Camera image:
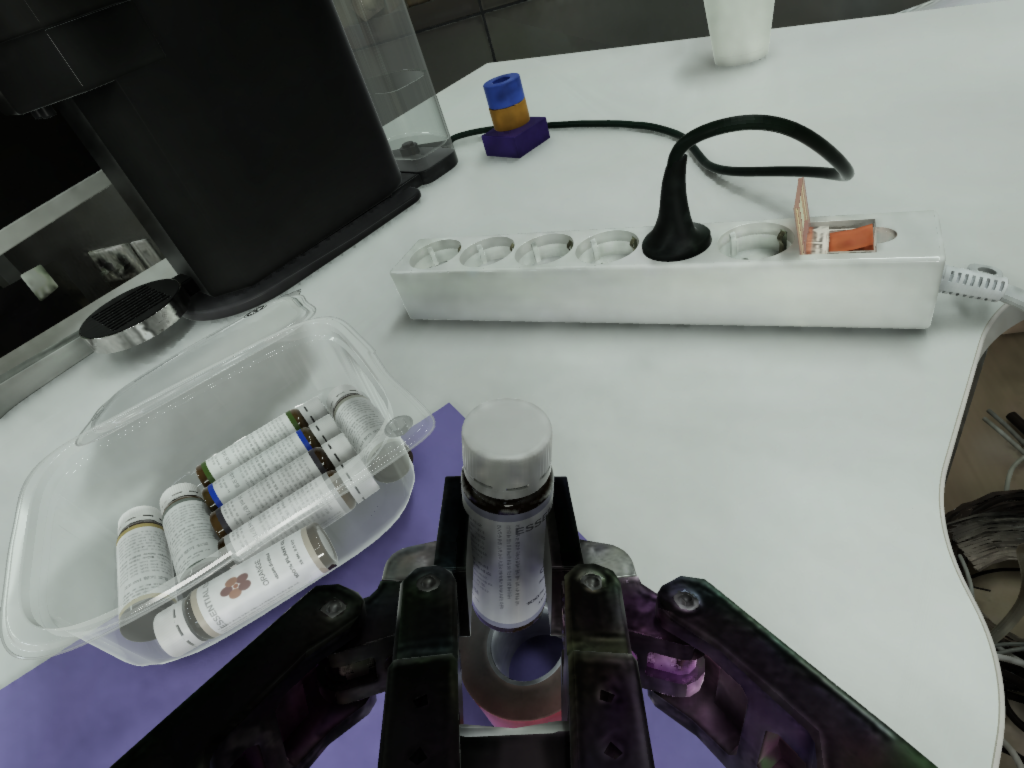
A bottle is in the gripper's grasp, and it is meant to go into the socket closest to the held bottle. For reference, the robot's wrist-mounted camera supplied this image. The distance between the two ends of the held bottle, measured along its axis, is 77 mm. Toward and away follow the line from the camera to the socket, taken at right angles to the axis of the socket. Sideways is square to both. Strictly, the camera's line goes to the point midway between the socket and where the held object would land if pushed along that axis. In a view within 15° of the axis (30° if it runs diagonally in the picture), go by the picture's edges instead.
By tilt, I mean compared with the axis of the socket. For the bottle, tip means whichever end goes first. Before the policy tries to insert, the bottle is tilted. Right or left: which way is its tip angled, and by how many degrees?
Left, 13 degrees
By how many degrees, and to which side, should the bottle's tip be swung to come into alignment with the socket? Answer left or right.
13 degrees, right
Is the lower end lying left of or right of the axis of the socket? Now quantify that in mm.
0.9 mm right
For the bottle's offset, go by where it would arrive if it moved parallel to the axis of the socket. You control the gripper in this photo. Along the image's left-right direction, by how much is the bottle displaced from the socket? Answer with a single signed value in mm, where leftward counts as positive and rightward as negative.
-0.9 mm
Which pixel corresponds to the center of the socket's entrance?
x=527, y=640
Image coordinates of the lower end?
x=508, y=598
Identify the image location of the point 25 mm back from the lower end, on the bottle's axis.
x=508, y=553
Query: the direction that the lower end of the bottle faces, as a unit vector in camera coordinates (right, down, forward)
[0.00, 0.76, 0.65]
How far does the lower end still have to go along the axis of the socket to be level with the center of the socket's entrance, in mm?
27.7 mm
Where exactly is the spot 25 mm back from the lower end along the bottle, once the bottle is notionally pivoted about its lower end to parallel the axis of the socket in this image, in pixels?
x=486, y=555
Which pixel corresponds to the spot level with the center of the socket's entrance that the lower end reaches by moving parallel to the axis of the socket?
x=529, y=638
